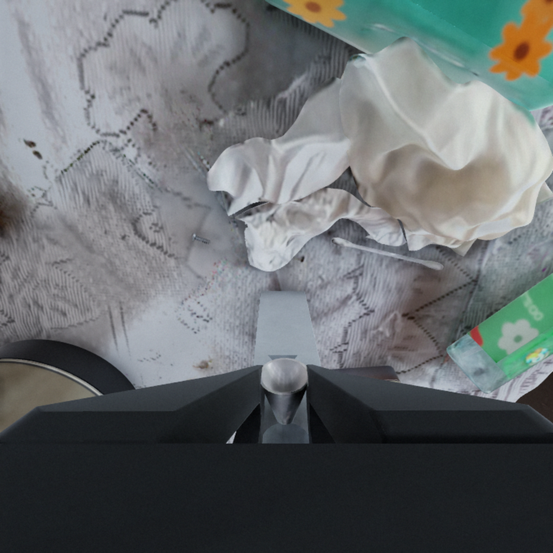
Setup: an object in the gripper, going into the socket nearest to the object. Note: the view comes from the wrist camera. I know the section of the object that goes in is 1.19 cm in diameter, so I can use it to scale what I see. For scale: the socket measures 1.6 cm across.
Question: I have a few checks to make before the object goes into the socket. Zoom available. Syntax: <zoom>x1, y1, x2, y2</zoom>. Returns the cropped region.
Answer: <zoom>190, 330, 350, 490</zoom>
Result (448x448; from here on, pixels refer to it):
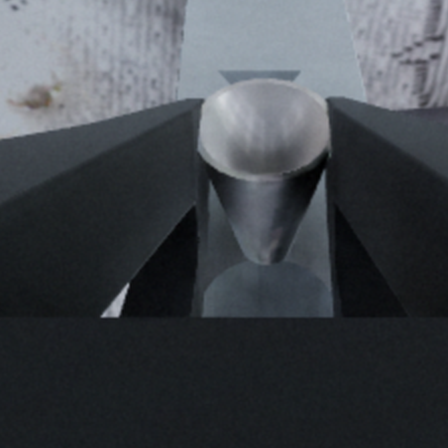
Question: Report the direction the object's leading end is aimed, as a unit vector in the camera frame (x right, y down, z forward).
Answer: [0.01, 0.91, 0.43]
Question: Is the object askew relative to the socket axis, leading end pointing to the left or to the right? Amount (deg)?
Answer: 1° right
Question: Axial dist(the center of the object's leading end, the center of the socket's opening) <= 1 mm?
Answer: No
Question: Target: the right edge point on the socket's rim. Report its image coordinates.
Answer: (339, 317)
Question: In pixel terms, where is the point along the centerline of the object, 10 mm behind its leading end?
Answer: (266, 184)
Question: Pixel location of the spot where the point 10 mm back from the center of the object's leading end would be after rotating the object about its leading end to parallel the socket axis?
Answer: (267, 179)
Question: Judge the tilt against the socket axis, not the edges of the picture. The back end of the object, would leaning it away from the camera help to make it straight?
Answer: Yes
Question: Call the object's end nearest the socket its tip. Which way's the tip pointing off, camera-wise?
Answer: Away from the camera.
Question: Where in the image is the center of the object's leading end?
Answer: (265, 246)
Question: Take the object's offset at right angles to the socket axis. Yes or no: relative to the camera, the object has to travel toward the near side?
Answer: Yes
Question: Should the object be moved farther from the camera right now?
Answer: No
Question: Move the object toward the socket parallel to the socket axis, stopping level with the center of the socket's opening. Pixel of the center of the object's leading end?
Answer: (265, 275)
